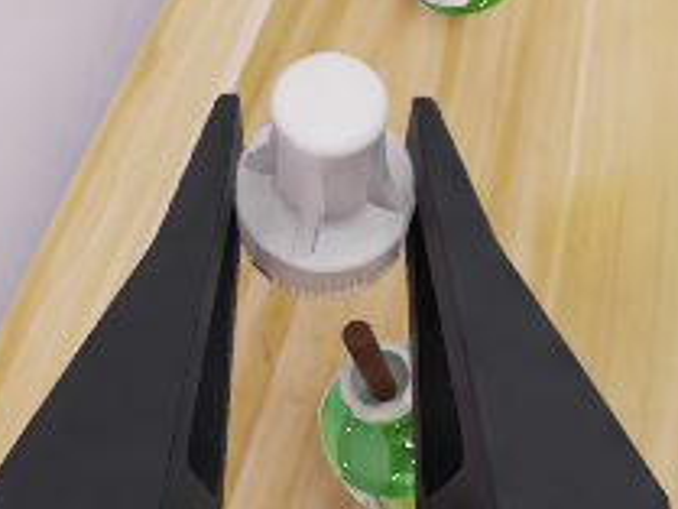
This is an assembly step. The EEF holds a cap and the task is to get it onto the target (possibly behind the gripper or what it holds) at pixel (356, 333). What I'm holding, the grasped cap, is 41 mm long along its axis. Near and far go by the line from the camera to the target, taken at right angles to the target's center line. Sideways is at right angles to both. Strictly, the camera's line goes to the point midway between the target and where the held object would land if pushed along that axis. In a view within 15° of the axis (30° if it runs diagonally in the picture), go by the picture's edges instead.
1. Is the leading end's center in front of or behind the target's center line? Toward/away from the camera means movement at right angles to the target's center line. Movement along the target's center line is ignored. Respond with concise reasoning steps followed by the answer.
Leading end at (323, 214), target at (356, 333)
Gap along the axis ≈ 54.5 mm
Pushed straight on, it lands at (384, 350)
Its miss has a component of 26.8 px toward the viewer
Scale that way ≈ 3.92 px/mm
Offset = 26.8 / 3.92 = 6.8 mm
Answer: in front

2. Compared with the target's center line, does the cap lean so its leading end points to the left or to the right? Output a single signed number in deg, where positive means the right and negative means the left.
-9

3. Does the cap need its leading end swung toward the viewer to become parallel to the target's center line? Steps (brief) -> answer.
Leading end at (323, 214)
30 mm back along its center line: (328, 137)
If it were straight, that would be at (272, 99)
The difference has a component of 48.2 px toward the viewer
At about 5.15 px/mm, that's 48.2 / 5.15 = 9.4 mm
Its tail end leans asin(9.4 / 30) = 18° that way, so its leading end points away from the viewer
Answer: yes
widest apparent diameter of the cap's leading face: 173 px
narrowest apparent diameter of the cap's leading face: 161 px
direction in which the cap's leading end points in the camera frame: [-0.01, 0.40, 0.92]
